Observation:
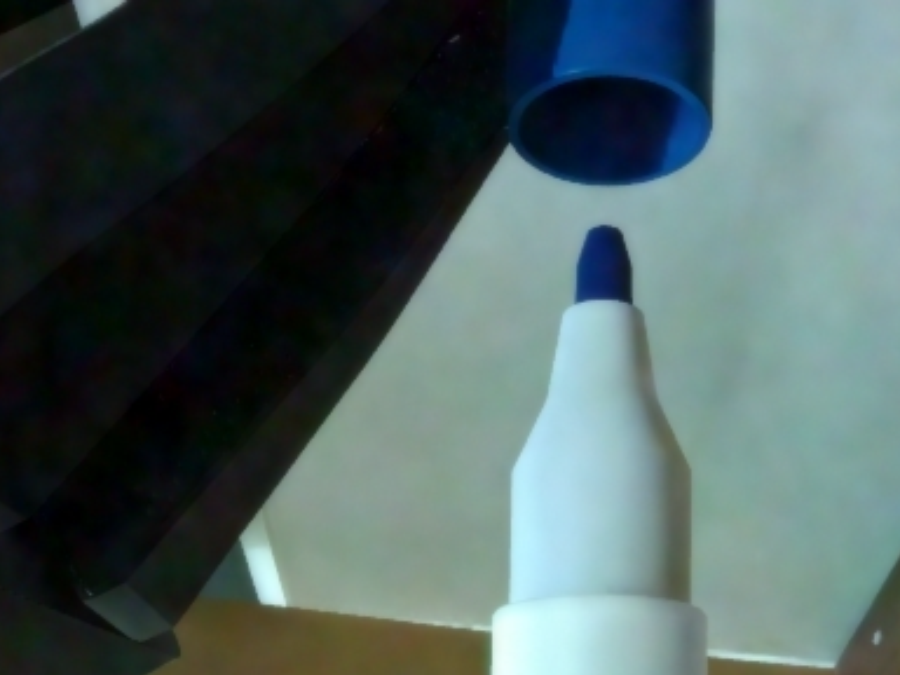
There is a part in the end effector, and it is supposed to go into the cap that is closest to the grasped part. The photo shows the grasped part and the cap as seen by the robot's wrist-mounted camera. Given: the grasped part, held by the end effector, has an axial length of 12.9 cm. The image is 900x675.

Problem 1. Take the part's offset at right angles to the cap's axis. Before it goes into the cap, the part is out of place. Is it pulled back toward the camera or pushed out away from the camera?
Pulled back

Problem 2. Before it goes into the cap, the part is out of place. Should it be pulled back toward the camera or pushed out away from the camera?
Pushed out

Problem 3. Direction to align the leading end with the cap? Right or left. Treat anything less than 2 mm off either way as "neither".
neither

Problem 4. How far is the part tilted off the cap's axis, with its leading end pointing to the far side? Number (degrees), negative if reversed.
0

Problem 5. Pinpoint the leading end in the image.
(604, 224)

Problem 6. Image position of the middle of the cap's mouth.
(608, 131)

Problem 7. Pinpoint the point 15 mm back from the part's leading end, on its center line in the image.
(601, 438)

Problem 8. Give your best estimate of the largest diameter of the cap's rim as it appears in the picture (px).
181

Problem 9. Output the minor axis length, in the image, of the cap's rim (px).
104

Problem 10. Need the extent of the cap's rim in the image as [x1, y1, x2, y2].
[518, 76, 699, 180]

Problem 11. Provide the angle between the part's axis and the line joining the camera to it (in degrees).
64

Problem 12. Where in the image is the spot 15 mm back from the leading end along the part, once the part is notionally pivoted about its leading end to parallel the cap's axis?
(600, 438)

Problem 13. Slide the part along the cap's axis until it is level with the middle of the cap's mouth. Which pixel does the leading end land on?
(607, 93)
